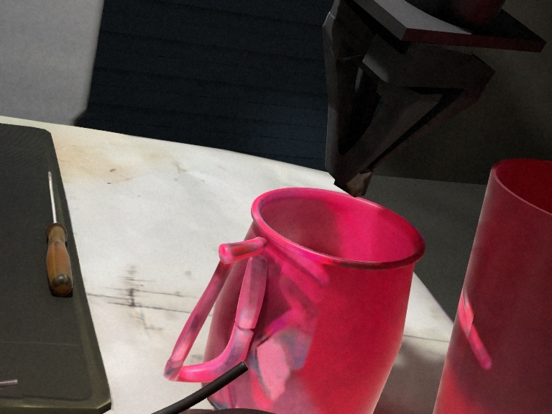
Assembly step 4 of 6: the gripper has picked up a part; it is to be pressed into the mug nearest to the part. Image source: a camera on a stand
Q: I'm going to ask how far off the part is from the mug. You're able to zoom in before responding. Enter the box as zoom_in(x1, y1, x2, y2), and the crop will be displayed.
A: zoom_in(240, 100, 510, 370)
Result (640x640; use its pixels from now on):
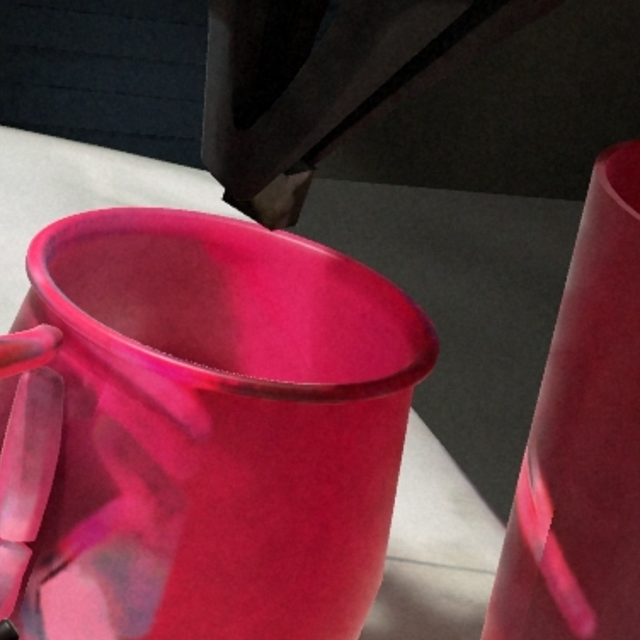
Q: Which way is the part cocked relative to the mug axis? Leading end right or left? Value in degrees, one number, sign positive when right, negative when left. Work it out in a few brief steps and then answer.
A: Leading end at [260, 211]
10 mm back along its center line: [274, 169]
If it were straight, that would be at [271, 167]
The difference has a component of 2.7 px right
At about 4.74 px/mm, that's 2.7 / 4.74 = 0.6 mm
Its upper end leans asin(0.6 / 10) = 3° that way, so its leading end points left
Final answer: -3
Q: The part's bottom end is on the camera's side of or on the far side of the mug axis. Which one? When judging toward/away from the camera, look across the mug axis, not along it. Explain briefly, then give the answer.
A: Leading end at [260, 211], mug at [234, 293]
Gap along the axis ≈ 22.4 mm
Pushed straight in, it lands at [235, 306]
Its miss has a component of 11.6 px towards the camera
Scale that way ≈ 1.63 px/mm
Offset = 11.6 / 1.63 = 7.1 mm
Final answer: camera's side
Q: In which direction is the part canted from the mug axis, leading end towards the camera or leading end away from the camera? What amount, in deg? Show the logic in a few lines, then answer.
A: Leading end at [260, 211]
10 mm back along its center line: [274, 169]
If it were straight, that would be at [271, 167]
The difference has a component of 0.7 px towards the camera
At about 1.42 px/mm, that's 0.7 / 1.42 = 0.5 mm
Its upper end leans asin(0.5 / 10) = 3° that way, so its leading end points away from the camera
Final answer: away, 3 deg
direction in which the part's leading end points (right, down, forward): [-0.26, 0.88, 0.40]
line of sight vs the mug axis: 69 deg
